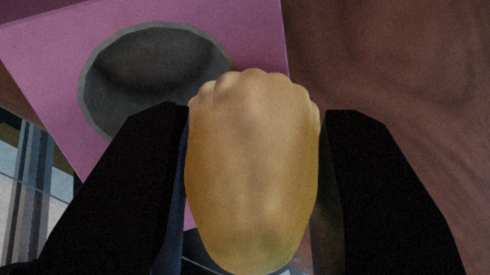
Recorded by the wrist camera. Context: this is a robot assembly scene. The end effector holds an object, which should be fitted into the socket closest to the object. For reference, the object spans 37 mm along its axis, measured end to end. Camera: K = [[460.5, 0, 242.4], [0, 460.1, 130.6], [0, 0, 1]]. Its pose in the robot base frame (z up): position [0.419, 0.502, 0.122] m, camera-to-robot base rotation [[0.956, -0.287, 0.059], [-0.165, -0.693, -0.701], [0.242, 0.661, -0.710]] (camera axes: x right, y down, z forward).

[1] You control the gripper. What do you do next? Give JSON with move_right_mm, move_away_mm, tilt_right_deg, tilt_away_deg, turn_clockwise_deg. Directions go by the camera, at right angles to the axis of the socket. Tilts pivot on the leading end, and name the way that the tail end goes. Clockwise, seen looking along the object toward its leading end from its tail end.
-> {"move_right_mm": -17.2, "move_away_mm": -11.2, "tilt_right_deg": 14, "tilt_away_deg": 6, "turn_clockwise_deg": 0}
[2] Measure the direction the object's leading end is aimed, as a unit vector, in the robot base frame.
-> [0.24, -0.10, -0.96]
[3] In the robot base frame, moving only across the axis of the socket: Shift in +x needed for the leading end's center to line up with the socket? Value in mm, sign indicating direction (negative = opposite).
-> -17.2
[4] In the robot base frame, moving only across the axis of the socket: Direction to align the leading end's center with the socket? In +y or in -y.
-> +y
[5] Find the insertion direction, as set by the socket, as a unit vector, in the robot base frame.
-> [0.00, 0.00, -1.00]
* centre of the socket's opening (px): (160, 93)
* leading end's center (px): (250, 124)
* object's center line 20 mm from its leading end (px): (250, 189)
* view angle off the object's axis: 39 deg
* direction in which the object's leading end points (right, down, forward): [0.01, -0.63, 0.77]
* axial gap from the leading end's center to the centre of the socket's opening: 5.8 mm
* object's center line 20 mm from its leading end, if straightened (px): (276, 190)
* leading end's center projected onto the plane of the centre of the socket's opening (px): (244, 108)
